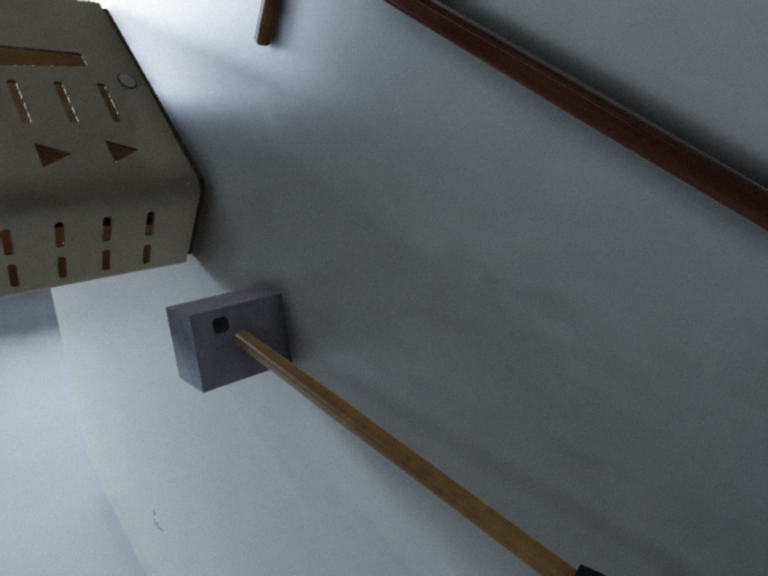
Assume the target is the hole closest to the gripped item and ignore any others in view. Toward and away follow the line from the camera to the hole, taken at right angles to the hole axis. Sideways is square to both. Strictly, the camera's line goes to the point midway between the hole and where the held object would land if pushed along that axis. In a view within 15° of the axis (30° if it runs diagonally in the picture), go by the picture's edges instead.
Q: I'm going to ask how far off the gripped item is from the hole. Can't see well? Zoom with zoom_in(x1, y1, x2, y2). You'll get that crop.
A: zoom_in(190, 290, 290, 390)
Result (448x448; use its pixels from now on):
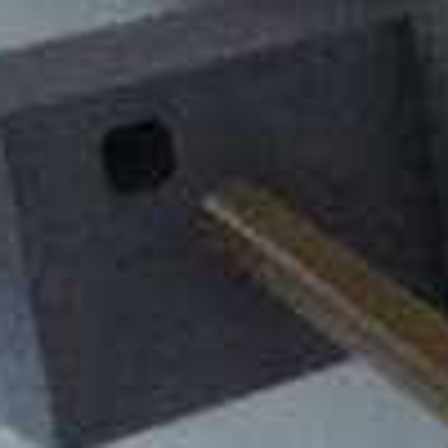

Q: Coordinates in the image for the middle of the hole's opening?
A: (138, 157)

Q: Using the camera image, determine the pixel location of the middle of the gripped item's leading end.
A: (229, 211)

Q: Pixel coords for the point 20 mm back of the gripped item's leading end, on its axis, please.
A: (300, 263)

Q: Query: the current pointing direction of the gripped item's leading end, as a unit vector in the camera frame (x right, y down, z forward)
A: [-0.56, -0.18, 0.81]

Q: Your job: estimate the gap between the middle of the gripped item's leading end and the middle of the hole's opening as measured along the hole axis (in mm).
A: 12

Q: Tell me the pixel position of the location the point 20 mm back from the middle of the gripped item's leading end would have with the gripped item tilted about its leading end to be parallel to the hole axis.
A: (315, 244)

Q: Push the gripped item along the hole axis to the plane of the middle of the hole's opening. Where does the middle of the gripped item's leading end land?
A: (180, 193)

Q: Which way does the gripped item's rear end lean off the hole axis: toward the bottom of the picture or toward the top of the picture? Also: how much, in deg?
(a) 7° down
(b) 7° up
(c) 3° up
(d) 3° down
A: a

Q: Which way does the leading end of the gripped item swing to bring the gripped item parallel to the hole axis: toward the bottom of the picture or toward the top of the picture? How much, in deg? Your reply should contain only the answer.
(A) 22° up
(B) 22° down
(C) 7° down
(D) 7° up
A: C

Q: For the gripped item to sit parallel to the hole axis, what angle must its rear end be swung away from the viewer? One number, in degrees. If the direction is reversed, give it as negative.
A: 2

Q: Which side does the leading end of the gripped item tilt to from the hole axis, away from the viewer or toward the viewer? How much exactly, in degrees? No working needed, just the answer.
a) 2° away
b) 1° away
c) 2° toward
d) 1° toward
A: a

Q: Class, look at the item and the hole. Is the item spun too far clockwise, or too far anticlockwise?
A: anticlockwise

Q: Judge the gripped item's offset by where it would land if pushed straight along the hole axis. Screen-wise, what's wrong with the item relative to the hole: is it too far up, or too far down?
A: It's too far down on the screen.

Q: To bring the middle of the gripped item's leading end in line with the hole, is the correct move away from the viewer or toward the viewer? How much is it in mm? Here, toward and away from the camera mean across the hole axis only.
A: 6 mm toward

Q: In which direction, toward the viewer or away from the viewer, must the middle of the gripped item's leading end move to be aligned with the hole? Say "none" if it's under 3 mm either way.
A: toward

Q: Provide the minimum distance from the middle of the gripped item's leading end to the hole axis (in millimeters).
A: 6
